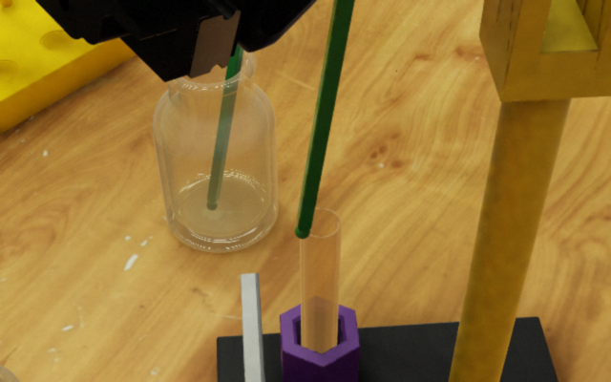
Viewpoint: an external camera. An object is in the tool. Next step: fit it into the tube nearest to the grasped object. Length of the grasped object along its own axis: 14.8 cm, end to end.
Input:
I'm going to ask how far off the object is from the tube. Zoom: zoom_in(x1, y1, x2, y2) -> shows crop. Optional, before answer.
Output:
zoom_in(210, 110, 380, 280)
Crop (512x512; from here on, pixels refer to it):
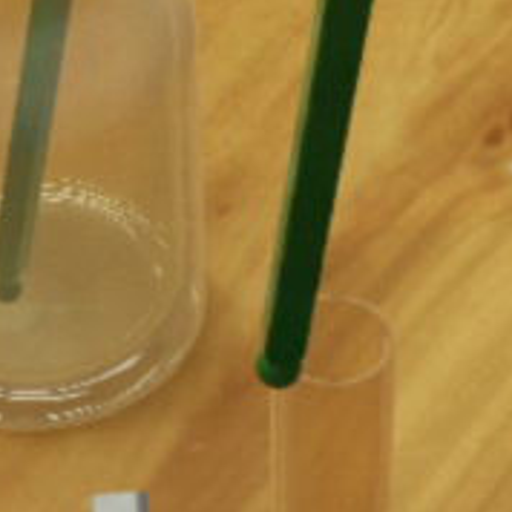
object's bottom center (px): (276, 379)
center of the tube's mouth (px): (333, 340)
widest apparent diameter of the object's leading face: 44 px
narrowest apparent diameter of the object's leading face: 35 px
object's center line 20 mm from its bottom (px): (300, 247)
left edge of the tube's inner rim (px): (279, 339)
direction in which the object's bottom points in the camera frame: [-0.11, 0.64, 0.76]
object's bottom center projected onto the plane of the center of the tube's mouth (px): (276, 393)
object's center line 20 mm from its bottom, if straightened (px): (275, 235)
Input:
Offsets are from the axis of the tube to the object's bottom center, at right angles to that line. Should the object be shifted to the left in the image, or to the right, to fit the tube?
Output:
It should be shifted to the right.
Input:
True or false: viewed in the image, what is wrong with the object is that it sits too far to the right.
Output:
False
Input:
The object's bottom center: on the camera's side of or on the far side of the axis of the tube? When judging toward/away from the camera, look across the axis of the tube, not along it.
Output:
camera's side
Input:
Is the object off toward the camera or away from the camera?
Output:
toward the camera
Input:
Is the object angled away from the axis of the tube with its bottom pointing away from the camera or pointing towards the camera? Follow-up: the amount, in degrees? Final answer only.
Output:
4° away
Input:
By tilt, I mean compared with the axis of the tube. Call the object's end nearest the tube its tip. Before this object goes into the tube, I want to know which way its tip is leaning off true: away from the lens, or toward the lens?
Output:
Away from the lens
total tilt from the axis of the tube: 8°
